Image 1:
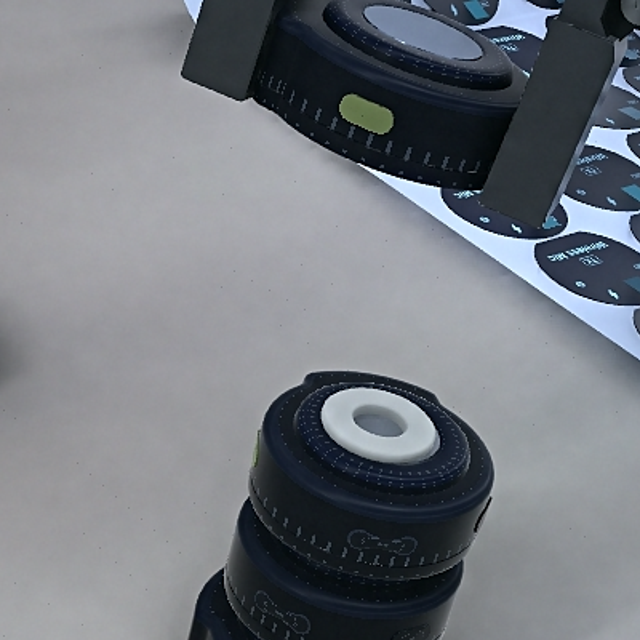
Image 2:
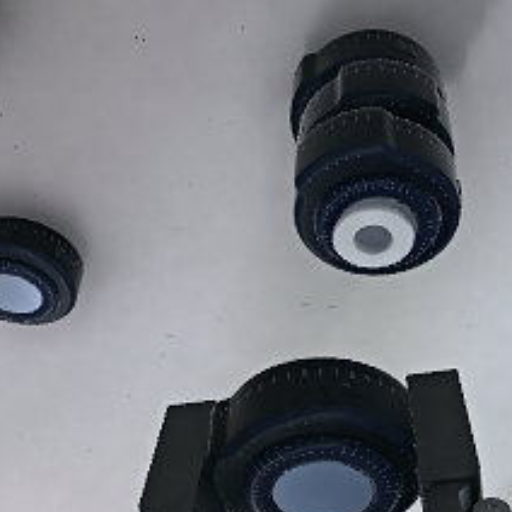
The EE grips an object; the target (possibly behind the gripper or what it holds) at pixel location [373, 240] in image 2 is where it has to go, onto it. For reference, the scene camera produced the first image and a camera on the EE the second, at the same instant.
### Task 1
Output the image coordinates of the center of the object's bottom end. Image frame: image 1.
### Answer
x=380, y=129
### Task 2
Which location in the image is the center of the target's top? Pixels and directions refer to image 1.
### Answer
x=380, y=419
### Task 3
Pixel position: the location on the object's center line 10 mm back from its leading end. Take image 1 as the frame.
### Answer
x=409, y=47
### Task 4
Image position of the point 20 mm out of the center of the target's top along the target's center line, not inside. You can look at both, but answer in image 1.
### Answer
x=421, y=279
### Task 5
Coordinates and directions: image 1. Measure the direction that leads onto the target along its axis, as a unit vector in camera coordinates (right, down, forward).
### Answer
[-0.26, 0.80, 0.54]
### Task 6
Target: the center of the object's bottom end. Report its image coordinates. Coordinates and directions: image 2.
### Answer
x=316, y=427
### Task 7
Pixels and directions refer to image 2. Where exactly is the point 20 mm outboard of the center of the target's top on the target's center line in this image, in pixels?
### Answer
x=375, y=330
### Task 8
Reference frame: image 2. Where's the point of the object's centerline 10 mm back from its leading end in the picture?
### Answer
x=316, y=482
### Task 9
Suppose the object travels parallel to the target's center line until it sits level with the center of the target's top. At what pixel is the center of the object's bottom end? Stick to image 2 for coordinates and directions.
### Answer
x=322, y=249
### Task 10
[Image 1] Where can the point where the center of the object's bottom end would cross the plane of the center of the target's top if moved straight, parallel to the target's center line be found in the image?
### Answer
x=308, y=396
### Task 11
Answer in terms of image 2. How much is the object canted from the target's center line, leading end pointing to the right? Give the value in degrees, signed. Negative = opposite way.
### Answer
-2
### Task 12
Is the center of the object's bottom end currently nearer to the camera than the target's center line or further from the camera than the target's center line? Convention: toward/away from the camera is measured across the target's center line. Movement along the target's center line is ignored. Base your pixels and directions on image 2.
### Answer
Further
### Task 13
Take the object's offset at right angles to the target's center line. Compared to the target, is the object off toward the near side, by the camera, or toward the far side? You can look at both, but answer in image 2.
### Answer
Toward the far side, 2.2 mm.
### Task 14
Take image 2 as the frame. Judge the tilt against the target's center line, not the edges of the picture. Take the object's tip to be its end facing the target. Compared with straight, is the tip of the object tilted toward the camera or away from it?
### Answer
The tip is tilted 8° away from the camera.
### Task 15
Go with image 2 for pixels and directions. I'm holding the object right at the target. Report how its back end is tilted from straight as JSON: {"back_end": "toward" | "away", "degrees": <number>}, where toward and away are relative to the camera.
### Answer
{"back_end": "toward", "degrees": 8}
